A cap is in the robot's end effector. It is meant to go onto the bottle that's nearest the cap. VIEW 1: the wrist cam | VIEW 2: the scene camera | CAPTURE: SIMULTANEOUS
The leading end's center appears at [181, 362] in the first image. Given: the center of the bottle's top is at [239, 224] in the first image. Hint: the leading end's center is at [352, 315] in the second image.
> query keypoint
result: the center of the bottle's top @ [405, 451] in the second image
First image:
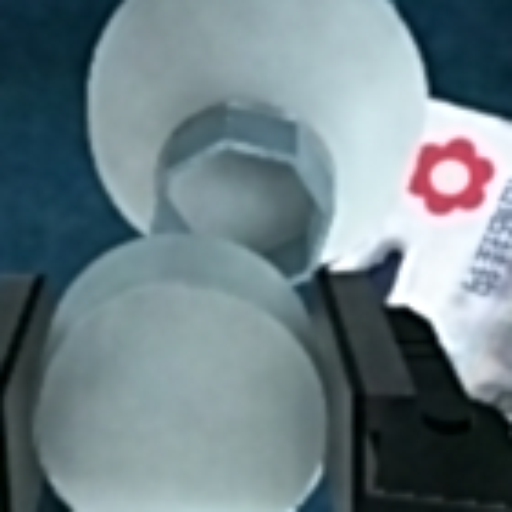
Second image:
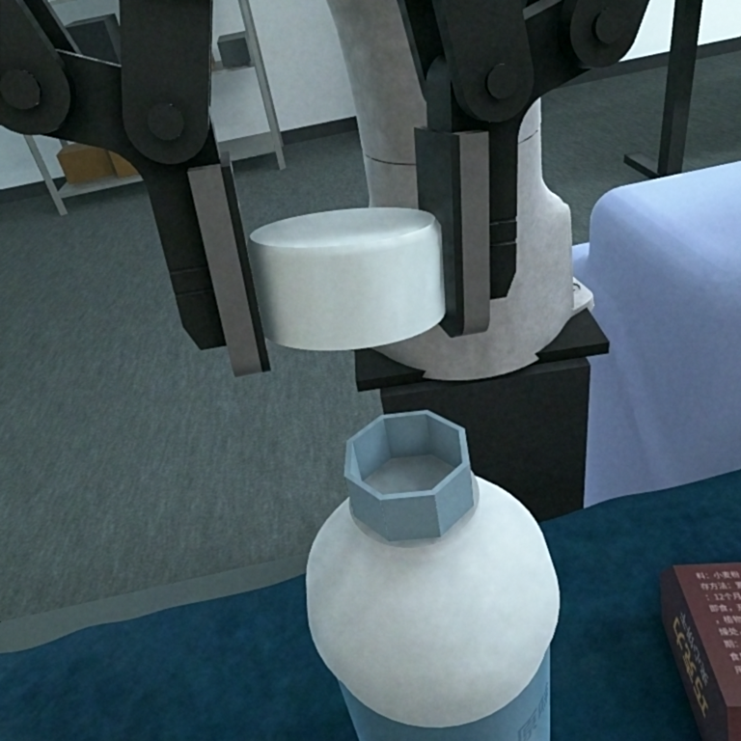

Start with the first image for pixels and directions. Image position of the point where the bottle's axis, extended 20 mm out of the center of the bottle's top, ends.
[232, 289]
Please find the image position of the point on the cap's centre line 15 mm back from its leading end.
[181, 415]
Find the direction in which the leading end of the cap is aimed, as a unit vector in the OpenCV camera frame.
[0.05, -0.19, 0.98]
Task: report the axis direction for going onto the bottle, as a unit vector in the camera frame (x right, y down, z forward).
[0.15, -0.36, 0.92]
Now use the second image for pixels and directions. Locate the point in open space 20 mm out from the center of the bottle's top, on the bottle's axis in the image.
[393, 383]
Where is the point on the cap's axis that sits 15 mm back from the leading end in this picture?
[344, 238]
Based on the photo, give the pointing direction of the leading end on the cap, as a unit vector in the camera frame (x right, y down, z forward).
[0.09, 0.91, 0.40]
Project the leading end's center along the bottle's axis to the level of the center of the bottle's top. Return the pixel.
[382, 458]
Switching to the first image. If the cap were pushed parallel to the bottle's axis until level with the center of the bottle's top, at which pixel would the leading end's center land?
[205, 224]
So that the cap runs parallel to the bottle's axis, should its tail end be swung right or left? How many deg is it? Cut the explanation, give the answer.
left, 5 deg
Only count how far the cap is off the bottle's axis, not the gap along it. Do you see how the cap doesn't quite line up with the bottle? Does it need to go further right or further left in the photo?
It needs to go further right.
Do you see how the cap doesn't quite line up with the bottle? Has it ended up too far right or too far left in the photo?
It's ended up too far left.
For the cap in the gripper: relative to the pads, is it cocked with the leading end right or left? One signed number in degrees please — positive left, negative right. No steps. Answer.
1
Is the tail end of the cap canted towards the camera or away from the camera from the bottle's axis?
towards
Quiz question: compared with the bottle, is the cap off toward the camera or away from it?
Away from it
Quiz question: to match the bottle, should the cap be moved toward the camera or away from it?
Toward it
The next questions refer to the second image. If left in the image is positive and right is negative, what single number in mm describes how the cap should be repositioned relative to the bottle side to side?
-5.5 mm
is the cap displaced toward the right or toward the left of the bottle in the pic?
toward the left
